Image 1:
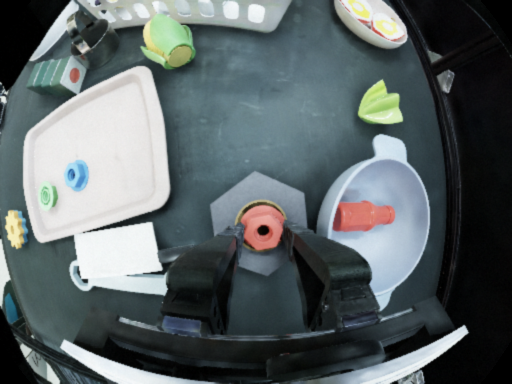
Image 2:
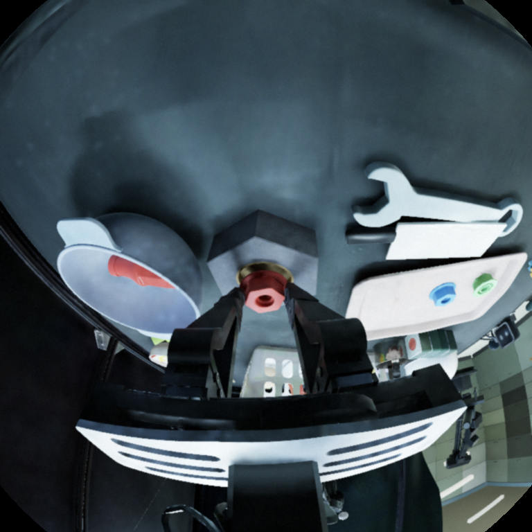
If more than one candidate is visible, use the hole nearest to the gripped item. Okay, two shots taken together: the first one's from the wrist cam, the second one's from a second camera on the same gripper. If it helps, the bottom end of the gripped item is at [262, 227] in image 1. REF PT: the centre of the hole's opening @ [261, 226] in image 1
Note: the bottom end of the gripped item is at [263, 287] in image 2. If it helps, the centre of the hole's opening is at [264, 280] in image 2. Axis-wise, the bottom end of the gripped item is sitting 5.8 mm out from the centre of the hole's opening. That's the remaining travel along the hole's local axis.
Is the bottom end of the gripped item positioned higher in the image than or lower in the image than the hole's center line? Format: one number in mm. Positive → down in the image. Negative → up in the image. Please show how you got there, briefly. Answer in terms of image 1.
Leading end at [262, 227], hole at [261, 226]
Gap along the axis ≈ 5.8 mm
Pushed straight in, it lands at [261, 226]
Its miss has a component of 0.2 px up in the image
Scale that way ≈ 1.26 px/mm
Offset = 0.2 / 1.26 = 0.2 mm
Answer: -0.2
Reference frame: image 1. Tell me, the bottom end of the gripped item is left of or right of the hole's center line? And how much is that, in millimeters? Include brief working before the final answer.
Leading end at [262, 227], hole at [261, 226]
Gap along the axis ≈ 5.8 mm
Pushed straight in, it lands at [261, 226]
Its miss has a component of 0.3 px right
Scale that way ≈ 1.28 px/mm
Offset = 0.3 / 1.28 = 0.2 mm
Answer: right, 0.2 mm
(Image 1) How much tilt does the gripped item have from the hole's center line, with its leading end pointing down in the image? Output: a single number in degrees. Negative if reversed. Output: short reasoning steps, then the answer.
Leading end at [262, 227]
10 mm back along its center line: [263, 232]
If it were straight, that would be at [264, 230]
The difference has a component of 2.1 px down in the image
At about 1.39 px/mm, that's 2.1 / 1.39 = 1.5 mm
Its tail end leans asin(1.5 / 10) = 9° that way, so its leading end points up in the image
Answer: -9
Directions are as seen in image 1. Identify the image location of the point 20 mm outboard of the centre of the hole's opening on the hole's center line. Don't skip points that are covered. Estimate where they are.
[265, 231]
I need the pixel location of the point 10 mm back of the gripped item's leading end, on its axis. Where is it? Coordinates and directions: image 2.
[264, 298]
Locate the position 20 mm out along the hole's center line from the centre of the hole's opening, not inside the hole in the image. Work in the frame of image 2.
[262, 304]
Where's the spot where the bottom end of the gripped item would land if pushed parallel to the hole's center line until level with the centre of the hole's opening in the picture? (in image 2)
[264, 280]
